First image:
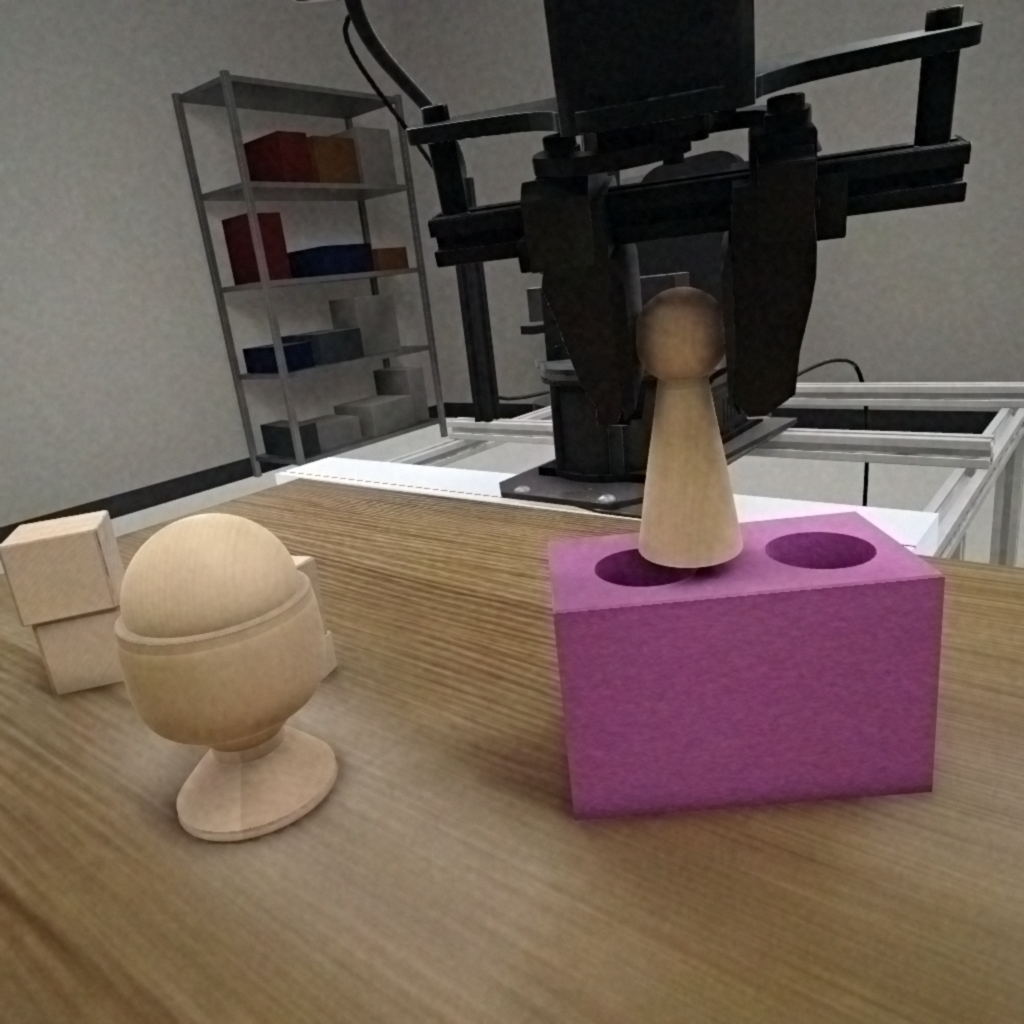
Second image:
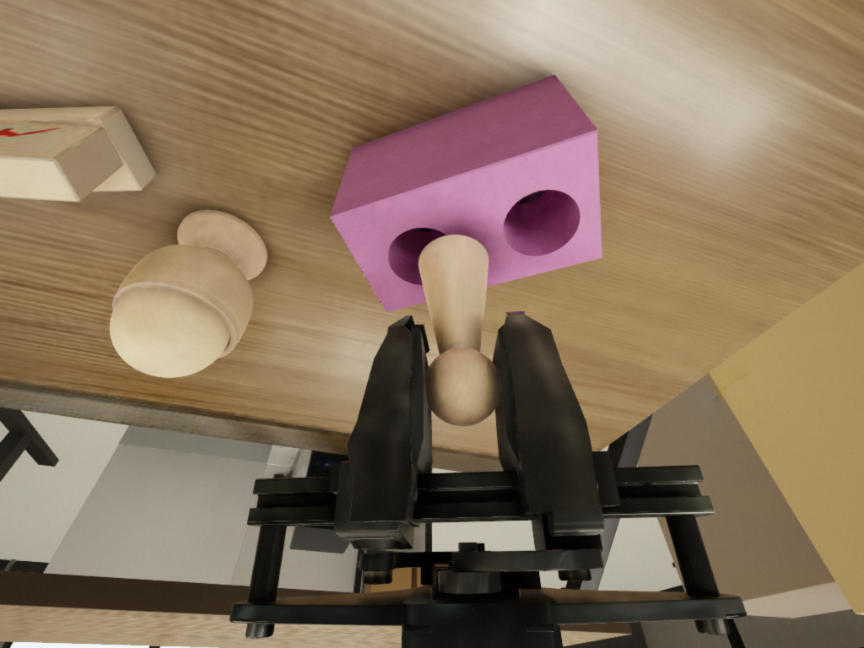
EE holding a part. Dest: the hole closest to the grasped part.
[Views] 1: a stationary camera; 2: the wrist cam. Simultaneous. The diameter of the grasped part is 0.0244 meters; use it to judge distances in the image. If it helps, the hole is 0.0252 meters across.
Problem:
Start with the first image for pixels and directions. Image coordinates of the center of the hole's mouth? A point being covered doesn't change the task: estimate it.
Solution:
(646,566)
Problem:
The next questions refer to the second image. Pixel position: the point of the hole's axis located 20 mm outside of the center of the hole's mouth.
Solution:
(422,295)
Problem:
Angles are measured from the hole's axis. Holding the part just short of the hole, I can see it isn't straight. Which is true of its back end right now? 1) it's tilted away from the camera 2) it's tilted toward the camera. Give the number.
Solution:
1
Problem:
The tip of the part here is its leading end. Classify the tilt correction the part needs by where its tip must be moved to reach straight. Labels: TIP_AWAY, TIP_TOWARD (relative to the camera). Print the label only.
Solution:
TIP_AWAY
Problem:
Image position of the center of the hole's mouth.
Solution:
(423,258)
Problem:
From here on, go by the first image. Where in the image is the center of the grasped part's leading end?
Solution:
(689,547)
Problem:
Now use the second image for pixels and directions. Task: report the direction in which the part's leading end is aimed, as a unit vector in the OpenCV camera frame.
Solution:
[-0.01, -0.75, 0.66]
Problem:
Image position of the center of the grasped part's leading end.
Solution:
(453,263)
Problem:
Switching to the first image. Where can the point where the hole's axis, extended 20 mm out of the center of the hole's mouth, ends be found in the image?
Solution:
(641,487)
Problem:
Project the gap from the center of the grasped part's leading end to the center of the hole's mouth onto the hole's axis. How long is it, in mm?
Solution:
4.7 mm
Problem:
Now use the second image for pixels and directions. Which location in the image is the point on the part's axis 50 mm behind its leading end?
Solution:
(462,386)
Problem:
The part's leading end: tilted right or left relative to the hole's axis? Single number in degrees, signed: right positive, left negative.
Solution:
0
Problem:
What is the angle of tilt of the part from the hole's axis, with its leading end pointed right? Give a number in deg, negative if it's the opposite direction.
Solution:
0
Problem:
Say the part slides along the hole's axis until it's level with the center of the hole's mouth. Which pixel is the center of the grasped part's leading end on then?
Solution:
(452,255)
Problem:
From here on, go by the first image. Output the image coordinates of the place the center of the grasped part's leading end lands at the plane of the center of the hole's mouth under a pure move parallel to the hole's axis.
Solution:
(690,565)
